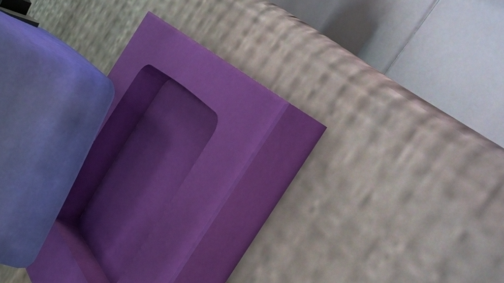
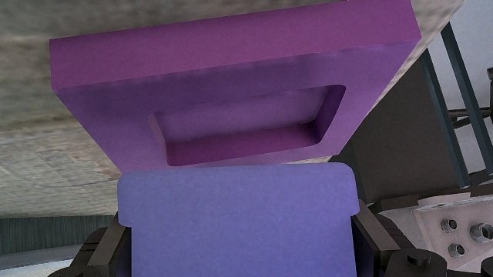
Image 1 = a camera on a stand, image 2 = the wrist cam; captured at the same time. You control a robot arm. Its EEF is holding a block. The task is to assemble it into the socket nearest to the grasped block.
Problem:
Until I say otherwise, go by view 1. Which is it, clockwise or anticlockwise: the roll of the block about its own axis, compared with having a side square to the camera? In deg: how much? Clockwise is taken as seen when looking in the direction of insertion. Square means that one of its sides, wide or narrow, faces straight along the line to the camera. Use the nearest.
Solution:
16 degrees clockwise
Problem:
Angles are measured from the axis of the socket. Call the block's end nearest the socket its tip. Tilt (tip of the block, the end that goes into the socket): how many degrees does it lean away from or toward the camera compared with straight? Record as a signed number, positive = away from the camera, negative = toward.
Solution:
5°
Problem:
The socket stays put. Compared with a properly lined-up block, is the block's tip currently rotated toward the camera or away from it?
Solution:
The tip is rotated 5° away from the camera.
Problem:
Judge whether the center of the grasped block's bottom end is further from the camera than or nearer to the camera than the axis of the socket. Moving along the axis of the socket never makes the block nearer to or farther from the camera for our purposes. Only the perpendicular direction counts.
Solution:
Further
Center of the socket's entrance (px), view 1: [126, 170]
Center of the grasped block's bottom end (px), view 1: [42, 142]
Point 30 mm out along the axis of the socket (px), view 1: [55, 135]
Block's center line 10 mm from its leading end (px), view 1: [17, 135]
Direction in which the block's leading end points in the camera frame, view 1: [0.72, 0.28, 0.64]
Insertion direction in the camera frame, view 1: [0.71, 0.42, 0.56]
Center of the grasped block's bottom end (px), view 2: [236, 180]
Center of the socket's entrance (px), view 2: [247, 131]
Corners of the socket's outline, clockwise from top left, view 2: [143, 111], [354, 81], [318, 145], [169, 168]
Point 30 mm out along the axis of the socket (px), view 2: [260, 202]
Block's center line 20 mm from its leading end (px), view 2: [239, 237]
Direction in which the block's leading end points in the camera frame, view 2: [-0.05, -0.98, 0.21]
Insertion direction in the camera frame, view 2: [-0.17, -0.94, 0.31]
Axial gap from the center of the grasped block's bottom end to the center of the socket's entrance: 24.3 mm
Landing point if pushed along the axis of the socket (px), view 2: [226, 117]
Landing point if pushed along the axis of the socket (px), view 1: [97, 169]
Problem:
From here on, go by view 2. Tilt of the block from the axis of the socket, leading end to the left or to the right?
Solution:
Right
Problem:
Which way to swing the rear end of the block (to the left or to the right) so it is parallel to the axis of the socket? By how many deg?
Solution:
7 degrees right
